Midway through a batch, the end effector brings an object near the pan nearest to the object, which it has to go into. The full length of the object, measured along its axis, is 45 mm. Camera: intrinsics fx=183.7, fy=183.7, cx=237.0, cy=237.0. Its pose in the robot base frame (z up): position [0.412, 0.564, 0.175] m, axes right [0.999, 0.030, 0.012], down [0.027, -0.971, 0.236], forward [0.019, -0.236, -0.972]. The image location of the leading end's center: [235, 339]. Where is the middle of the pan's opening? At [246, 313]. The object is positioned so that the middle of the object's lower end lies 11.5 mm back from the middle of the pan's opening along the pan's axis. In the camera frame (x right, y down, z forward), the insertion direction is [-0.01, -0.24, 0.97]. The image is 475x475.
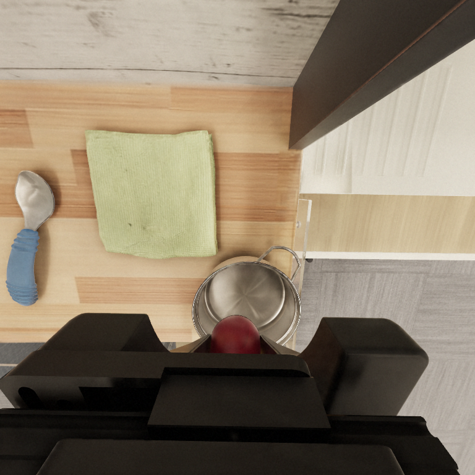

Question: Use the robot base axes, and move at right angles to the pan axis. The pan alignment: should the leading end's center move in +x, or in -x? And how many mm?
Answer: +x, 10 mm
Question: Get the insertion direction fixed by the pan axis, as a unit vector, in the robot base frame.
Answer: [0.00, 0.00, -1.00]
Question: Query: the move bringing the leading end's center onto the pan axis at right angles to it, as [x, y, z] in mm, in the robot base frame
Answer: [10.0, 16.9, 0.0]
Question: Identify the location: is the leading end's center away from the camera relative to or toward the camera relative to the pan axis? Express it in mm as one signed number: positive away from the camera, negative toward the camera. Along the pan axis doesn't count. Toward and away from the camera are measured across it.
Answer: 16
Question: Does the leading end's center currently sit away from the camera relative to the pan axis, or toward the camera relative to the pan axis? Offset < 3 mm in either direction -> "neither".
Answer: away
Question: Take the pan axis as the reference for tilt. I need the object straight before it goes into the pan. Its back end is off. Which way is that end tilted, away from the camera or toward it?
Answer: Toward the camera.
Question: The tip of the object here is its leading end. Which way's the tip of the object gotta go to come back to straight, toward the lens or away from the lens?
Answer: Toward
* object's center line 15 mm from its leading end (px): [234, 350]
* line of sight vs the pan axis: 36.4 deg
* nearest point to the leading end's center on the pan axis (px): [247, 322]
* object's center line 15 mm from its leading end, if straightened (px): [235, 354]
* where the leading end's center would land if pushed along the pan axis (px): [235, 329]
